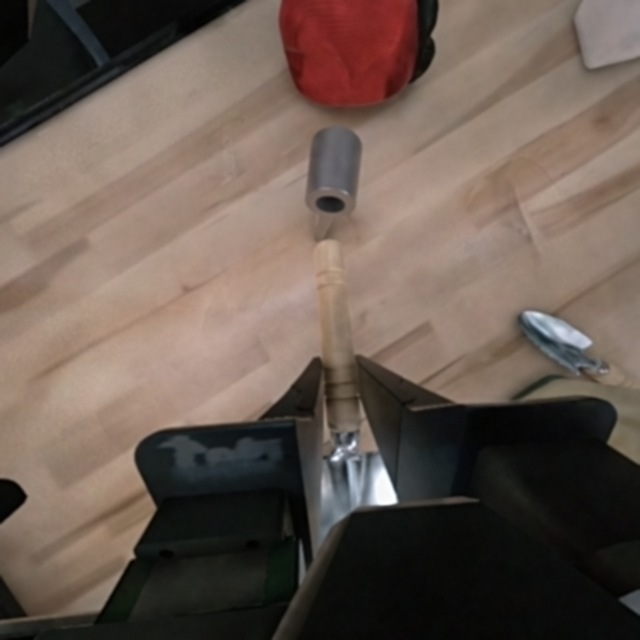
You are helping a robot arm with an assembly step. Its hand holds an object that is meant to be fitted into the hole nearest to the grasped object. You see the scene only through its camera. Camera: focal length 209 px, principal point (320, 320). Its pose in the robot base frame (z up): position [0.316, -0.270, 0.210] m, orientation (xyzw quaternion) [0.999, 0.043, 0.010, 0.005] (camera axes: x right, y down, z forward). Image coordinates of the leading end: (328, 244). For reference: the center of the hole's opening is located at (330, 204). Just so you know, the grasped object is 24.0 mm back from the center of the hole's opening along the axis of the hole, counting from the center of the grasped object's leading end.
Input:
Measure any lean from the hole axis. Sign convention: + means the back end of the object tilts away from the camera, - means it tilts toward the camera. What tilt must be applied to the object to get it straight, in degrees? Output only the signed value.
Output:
+12
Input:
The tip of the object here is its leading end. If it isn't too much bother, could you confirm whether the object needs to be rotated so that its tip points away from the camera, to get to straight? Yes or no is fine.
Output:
No
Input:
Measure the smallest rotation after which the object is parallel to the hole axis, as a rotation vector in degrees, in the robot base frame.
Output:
[12, 0, -10]
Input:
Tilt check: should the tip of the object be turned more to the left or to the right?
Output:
right
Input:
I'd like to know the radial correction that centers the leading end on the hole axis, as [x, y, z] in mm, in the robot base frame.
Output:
[-1.4, 0.0, -2.3]
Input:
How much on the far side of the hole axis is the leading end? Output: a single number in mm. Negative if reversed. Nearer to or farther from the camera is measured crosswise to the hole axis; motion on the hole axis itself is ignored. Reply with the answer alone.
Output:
-2.3
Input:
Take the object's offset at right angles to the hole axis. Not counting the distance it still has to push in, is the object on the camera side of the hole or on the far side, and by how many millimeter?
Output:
On the camera side, 2.3 mm.
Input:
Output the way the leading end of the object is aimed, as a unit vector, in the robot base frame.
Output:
[-0.15, 0.97, -0.22]
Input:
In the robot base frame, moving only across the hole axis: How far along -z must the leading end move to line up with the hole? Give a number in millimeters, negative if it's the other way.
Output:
2.3
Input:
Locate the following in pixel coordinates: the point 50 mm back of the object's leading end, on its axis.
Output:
(335, 330)
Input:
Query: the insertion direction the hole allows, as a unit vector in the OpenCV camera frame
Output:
[0.11, -0.99, -0.01]
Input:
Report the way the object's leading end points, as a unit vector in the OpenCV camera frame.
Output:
[-0.07, -0.98, 0.20]
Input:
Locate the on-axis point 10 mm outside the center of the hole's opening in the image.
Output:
(328, 222)
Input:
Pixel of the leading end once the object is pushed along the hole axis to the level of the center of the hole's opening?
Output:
(332, 203)
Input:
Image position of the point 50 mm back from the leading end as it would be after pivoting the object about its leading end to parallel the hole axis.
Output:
(318, 331)
